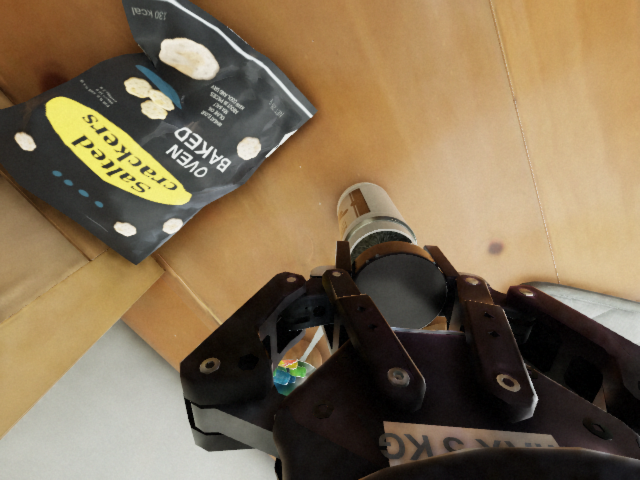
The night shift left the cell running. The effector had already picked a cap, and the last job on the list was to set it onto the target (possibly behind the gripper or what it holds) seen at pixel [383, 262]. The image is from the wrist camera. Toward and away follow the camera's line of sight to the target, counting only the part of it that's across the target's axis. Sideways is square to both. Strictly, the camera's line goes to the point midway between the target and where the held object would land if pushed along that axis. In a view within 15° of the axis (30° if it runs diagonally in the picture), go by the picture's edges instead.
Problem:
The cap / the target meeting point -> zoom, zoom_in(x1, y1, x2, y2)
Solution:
zoom_in(290, 180, 460, 350)
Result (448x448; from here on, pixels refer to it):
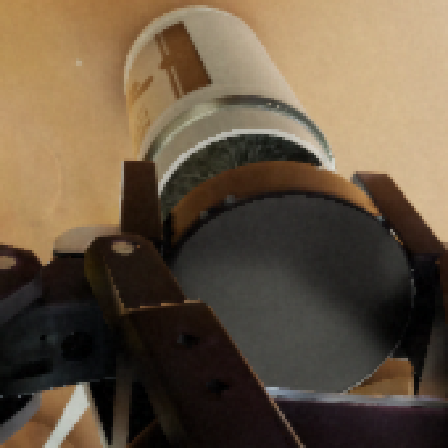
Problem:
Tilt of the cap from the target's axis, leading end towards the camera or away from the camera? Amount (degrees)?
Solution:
3 deg away
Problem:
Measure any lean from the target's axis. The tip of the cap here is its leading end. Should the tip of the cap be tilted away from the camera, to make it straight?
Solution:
No
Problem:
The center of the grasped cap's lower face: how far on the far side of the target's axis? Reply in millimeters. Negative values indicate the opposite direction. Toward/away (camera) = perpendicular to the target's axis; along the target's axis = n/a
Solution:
0.7
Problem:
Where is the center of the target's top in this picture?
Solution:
[246, 216]
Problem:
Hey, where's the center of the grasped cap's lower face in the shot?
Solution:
[268, 270]
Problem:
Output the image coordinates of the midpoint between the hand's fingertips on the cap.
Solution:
[247, 204]
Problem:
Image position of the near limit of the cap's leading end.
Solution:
[231, 168]
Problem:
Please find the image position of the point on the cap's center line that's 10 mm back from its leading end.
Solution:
[279, 300]
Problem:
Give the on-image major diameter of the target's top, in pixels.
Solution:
197
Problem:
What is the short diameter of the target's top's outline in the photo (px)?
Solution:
165
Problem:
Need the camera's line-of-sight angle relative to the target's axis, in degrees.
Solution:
32
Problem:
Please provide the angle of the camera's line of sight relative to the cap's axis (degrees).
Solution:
33
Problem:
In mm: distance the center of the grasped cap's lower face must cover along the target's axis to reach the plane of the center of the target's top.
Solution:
18.9 mm
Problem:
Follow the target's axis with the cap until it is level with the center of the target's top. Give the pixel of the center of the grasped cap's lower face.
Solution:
[249, 218]
